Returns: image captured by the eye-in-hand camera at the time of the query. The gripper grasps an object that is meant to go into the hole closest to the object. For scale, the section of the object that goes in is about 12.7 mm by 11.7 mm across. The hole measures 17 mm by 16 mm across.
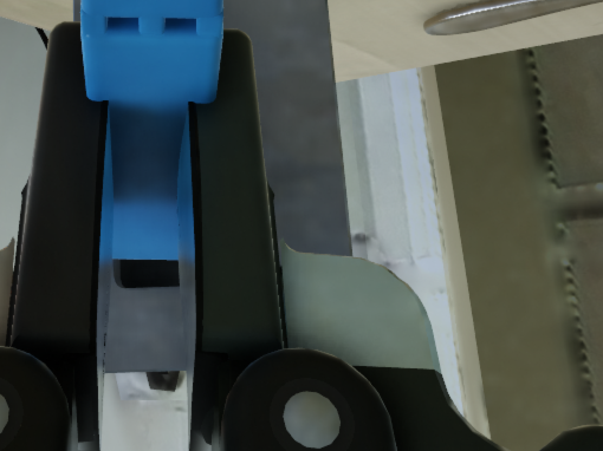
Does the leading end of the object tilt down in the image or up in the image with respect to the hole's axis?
down
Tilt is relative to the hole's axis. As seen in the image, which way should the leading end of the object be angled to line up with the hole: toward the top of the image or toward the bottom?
top
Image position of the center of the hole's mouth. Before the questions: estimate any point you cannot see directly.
(170, 230)
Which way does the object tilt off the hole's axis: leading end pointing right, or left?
left
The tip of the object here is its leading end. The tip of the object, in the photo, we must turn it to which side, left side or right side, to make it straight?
right
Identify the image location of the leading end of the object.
(150, 222)
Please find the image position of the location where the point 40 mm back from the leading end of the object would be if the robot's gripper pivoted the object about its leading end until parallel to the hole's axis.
(142, 190)
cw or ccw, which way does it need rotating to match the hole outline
ccw
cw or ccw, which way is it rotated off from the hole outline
cw
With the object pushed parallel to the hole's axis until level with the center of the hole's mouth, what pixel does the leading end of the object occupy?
(152, 229)
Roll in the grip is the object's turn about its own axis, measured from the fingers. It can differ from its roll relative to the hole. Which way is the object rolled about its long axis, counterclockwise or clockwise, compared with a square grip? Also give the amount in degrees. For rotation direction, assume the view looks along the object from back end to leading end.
0°
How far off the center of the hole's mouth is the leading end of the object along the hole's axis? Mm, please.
Unclear when looking along the axis: roughly 8 to 23 mm. A look from the side would settle it.
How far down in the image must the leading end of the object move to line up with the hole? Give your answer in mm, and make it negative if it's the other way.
0.2
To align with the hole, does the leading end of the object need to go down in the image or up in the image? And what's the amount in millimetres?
down, 0.2 mm
